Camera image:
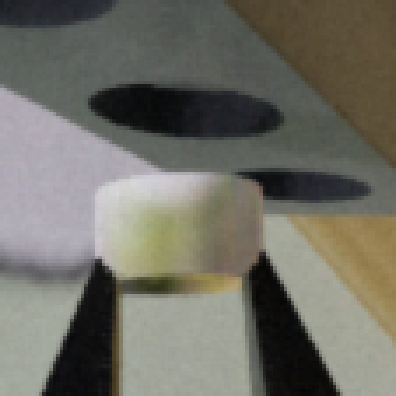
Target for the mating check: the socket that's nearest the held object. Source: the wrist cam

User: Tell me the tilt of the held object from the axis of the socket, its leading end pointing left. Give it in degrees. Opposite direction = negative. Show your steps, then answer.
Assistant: Leading end at (178,192)
10 mm back along its center line: (181,278)
If it were straight, that would be at (171,278)
The difference has a component of 10.5 px right
At about 8.7 px/mm, that's 10.5 / 8.7 = 1.2 mm
Its tail end leans asin(1.2 / 10) = 7° that way, so its leading end points left
Final answer: 7
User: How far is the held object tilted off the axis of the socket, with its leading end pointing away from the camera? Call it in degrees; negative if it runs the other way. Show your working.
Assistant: If it were straight, the held object would be seen about 79° from end-on
It's seen about 77° from end-on
Its tail end leans 79 - 77 = 2° closer to the camera, so its leading end points farther from the camera
Final answer: 2
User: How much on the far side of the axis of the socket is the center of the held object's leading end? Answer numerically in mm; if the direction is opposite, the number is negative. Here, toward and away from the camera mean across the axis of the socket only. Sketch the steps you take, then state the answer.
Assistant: Leading end at (178,192), socket at (186,113)
Gap along the axis ≈ 9.6 mm
Pushed straight in, it lands at (185,114)
Its miss has a component of 0.9 px farther from the camera
Scale that way ≈ 2.21 px/mm
Offset = 0.9 / 2.21 = 0.4 mm
Final answer: 0.4
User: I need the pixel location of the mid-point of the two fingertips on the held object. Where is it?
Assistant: (180,249)
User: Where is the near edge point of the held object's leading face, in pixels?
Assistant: (180,172)
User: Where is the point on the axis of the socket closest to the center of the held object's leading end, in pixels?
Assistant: (179,191)
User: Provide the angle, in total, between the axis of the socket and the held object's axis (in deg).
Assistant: 7
